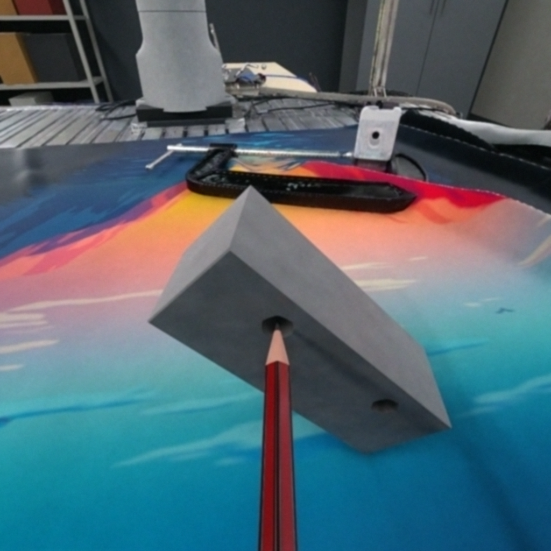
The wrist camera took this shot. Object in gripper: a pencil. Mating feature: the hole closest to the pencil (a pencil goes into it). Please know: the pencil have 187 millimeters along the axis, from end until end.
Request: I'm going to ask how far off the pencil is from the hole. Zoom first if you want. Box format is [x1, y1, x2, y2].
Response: [190, 250, 370, 430]
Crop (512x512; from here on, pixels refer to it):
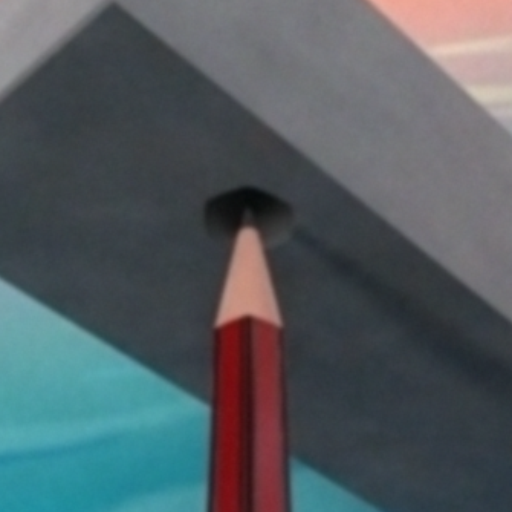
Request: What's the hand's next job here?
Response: Swing the pencil's rear end 4° left and 7° to the far side, pivoting on its leading end. Move the pencil 4 mm to the far side. Then push it straight in.
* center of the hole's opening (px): (248, 220)
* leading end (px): (248, 209)
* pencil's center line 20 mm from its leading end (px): (248, 349)
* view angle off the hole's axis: 48°
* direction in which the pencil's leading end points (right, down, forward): [0.00, -0.53, 0.85]
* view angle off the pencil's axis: 40°
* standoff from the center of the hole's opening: 2 mm
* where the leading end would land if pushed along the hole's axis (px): (249, 195)
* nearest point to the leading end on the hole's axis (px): (247, 234)
